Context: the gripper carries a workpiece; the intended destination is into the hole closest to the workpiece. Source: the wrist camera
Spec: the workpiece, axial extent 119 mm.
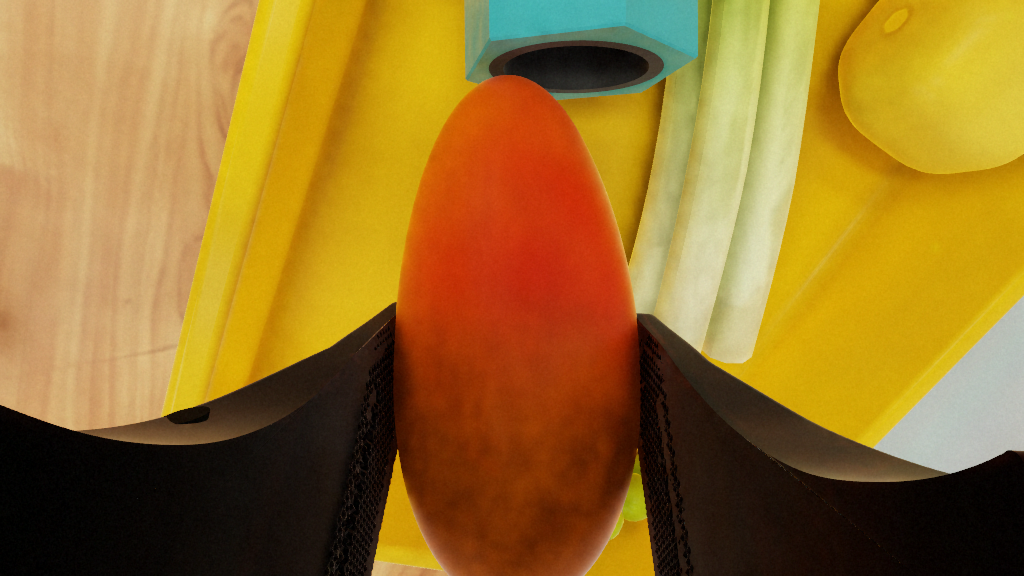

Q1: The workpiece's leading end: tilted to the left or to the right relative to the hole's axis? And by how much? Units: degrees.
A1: Left, 1°

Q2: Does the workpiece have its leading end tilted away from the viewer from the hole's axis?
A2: Yes

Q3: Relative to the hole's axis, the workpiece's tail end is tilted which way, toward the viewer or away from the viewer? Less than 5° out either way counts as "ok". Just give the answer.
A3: Toward

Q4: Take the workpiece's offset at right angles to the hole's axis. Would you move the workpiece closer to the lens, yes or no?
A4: No

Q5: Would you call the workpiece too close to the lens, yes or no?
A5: Yes

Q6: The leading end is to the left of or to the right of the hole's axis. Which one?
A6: Left

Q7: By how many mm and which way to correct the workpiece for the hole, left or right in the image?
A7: 16.6 mm right
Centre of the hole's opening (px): x=575, y=70
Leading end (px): x=508, y=80
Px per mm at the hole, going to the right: 4.0
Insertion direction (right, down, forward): [-0.01, -1.00, -0.02]
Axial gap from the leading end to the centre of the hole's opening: 3.9 mm
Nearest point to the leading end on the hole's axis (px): x=576, y=85
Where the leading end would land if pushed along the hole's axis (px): x=508, y=64
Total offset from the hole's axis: 17.7 mm
